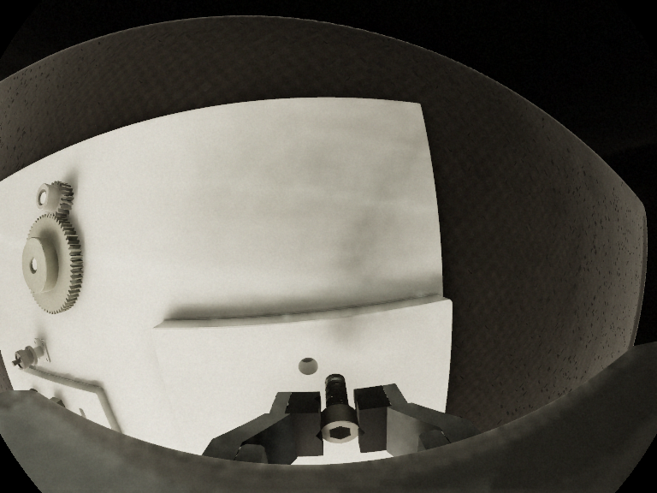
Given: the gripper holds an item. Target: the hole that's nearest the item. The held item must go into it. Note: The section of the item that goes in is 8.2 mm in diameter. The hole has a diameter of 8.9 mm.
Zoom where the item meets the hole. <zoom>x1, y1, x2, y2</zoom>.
<zoom>260, 330, 390, 460</zoom>
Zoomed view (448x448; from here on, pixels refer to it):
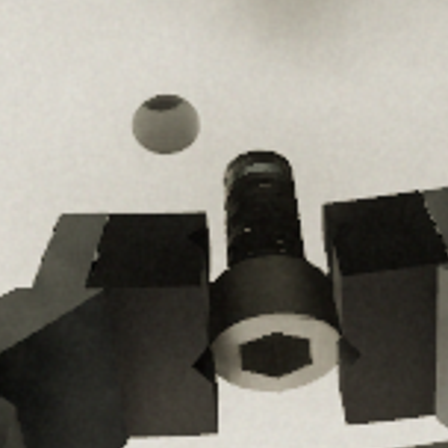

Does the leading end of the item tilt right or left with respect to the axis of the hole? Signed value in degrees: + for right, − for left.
7

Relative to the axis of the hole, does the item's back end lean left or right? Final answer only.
Left

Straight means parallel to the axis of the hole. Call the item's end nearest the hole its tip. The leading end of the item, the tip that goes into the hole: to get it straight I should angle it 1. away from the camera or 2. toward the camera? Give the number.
1

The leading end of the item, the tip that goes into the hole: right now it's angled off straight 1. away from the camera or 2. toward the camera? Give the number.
2

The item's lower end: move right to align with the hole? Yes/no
No

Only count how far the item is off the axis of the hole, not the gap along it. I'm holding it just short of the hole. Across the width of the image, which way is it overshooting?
To the right.
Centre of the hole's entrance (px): (166, 125)
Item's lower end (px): (257, 173)
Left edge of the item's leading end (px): (222, 178)
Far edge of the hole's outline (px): (173, 153)
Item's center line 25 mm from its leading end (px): (273, 330)
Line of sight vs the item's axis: 40 degrees
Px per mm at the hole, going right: 7.5
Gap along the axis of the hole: 16.2 mm
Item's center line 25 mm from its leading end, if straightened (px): (299, 296)
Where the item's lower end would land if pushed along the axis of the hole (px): (238, 115)
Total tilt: 12 degrees
